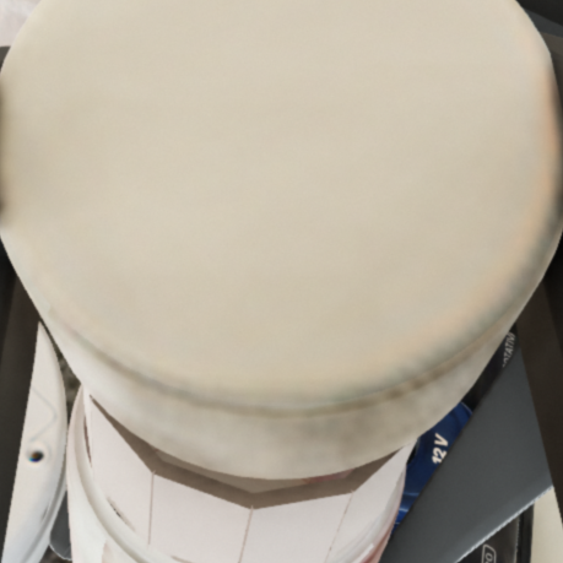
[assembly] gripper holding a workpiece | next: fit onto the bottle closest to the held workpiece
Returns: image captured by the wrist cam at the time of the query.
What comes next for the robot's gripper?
Tilt the workpiece's tail end 3.9° right and 14.3° farther from the camera, pivoting on its lower end. Then slide it straight on.
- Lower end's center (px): [273, 238]
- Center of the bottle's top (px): [259, 329]
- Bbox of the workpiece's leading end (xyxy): [42, 43, 509, 482]
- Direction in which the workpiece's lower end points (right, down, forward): [0.05, 0.49, 0.87]
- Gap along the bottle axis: 14.7 mm
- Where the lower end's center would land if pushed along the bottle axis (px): [255, 329]
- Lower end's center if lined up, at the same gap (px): [277, 239]
